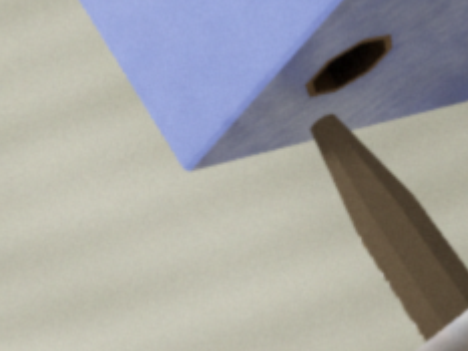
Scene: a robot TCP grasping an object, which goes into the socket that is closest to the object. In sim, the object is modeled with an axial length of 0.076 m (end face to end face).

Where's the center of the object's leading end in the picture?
[321, 121]
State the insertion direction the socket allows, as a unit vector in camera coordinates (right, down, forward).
[-0.54, -0.83, 0.15]
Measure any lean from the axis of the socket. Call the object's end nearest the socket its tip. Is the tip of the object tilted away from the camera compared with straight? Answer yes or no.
yes
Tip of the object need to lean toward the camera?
Yes
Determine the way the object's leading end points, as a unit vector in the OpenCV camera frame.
[-0.55, -0.80, 0.24]
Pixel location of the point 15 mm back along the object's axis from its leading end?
[403, 242]
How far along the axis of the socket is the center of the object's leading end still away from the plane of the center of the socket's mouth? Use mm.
3.0 mm
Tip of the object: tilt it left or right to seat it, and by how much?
Right by 2°
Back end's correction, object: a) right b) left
b
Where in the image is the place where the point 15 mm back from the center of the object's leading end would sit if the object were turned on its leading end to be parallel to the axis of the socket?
[402, 247]
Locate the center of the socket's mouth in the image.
[349, 66]
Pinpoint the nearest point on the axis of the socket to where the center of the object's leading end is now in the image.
[365, 90]
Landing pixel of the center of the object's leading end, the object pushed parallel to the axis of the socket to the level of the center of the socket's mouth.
[305, 96]
